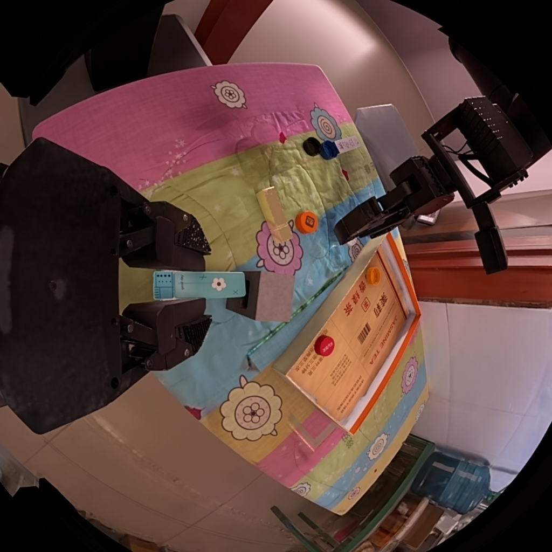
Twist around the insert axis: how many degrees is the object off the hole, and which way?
10°, counterclockwise
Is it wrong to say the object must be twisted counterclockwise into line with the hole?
Yes
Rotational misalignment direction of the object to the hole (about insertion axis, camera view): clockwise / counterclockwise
counterclockwise
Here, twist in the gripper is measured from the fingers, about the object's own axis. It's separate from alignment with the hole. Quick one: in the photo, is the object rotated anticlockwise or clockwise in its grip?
It's rotated anticlockwise in its grip.
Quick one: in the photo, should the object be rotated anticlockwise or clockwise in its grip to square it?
It should be rotated clockwise in its grip.
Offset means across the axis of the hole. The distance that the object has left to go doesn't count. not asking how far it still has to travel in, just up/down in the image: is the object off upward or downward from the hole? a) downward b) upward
b
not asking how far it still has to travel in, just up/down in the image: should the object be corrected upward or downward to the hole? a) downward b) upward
a
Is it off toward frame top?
Yes
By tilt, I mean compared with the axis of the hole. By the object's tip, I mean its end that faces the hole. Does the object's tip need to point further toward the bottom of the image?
Yes
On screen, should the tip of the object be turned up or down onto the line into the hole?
down
